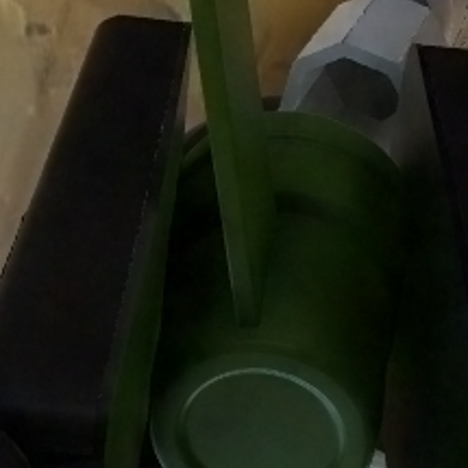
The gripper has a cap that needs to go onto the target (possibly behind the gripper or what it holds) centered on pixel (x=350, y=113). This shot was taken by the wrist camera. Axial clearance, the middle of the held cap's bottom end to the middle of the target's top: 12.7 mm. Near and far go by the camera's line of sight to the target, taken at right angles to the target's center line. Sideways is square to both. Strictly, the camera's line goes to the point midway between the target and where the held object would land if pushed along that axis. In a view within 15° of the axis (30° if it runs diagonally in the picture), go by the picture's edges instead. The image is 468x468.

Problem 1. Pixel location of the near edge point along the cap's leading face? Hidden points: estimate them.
[347, 120]
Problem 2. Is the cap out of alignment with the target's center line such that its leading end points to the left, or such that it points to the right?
Left
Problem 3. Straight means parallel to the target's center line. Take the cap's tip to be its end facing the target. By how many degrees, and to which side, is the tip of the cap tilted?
13° to the left
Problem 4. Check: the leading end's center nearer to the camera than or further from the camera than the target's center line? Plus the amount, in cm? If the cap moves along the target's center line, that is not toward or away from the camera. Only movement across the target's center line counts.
Further, 0.22 cm
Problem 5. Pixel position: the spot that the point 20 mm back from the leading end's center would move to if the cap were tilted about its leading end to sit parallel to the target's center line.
[176, 412]
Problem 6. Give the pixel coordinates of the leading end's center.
[291, 217]
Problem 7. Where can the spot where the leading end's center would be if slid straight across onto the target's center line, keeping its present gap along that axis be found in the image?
[302, 194]
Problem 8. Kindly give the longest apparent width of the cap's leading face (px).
251 px
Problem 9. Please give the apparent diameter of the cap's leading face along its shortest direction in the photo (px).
213 px
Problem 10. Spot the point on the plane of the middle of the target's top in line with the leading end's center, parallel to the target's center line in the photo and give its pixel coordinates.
[340, 134]
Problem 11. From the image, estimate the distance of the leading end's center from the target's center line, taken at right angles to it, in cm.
0.22 cm
